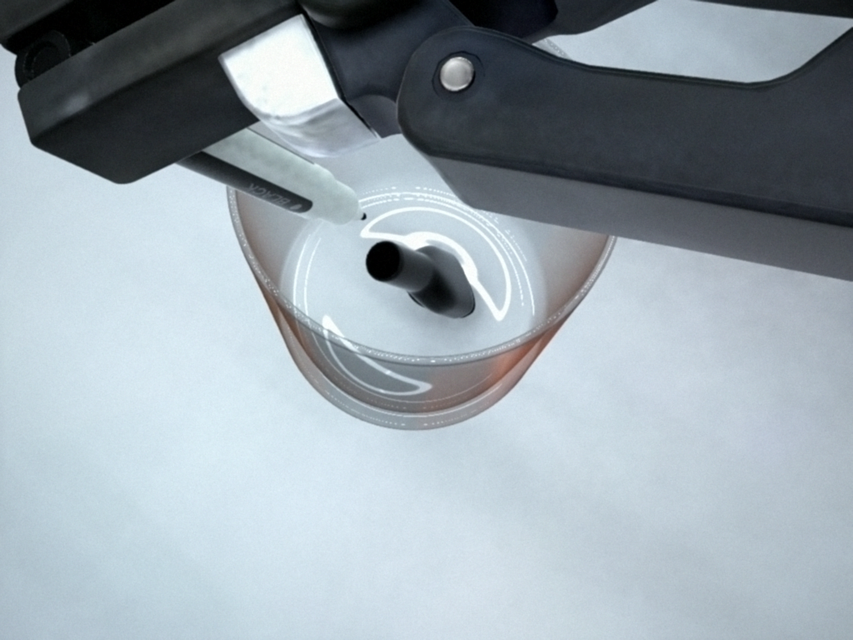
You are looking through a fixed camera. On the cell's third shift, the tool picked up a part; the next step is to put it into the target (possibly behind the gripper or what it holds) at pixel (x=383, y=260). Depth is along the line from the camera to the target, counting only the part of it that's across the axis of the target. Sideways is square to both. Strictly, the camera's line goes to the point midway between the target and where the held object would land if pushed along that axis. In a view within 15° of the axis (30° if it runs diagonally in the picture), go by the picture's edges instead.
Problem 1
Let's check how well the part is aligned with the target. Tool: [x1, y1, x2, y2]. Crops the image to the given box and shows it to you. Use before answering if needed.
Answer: [290, 160, 460, 330]
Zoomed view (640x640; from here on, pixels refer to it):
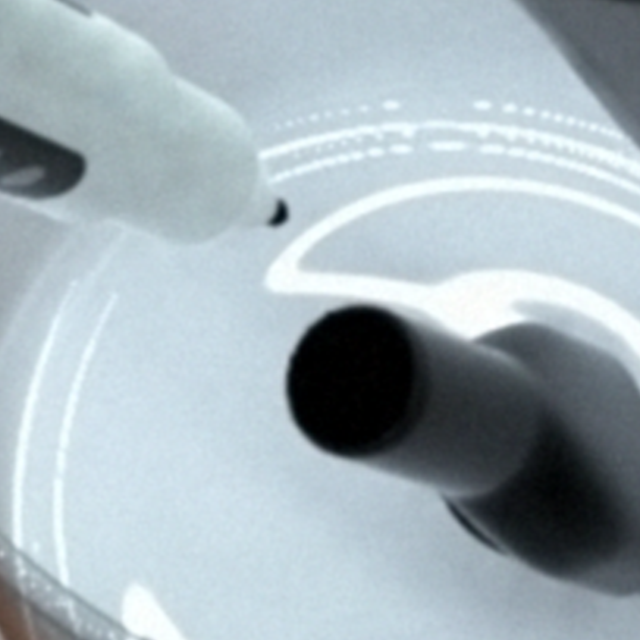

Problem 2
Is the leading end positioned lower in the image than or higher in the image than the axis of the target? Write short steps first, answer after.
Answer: Leading end at x=289, y=219, target at x=352, y=379
Gap along the axis ≈ 17.4 mm
Pushed straight in, it lands at x=414, y=273
Its miss has a component of 121.6 px up in the image
Scale that way ≈ 15.55 px/mm
Offset = 121.6 / 15.55 = 7.8 mm
=> Higher

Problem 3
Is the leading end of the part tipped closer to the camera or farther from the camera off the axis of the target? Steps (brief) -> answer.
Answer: Leading end at x=289, y=219
30 mm back along its center line: x=54, y=107
If it were straight, that would be at x=21, y=104
The difference has a component of 30.9 px closer to the camera
At about 16.07 px/mm, that's 30.9 / 16.07 = 1.9 mm
Its tail end leans asin(1.9 / 30) = 4° that way, so its leading end points farther from the camera
=> Farther

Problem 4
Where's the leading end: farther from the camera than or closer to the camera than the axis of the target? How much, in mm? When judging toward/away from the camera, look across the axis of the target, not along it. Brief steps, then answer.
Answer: Leading end at x=289, y=219, target at x=352, y=379
Gap along the axis ≈ 17.4 mm
Pushed straight in, it lands at x=414, y=273
Its miss has a component of 20.1 px closer to the camera
Scale that way ≈ 13.71 px/mm
Offset = 20.1 / 13.71 = 1.5 mm
=> 1.5 mm closer
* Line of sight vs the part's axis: 27 deg
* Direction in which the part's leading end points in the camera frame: [0.35, 0.09, 0.93]
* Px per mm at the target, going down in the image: 15.5
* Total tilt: 4 deg
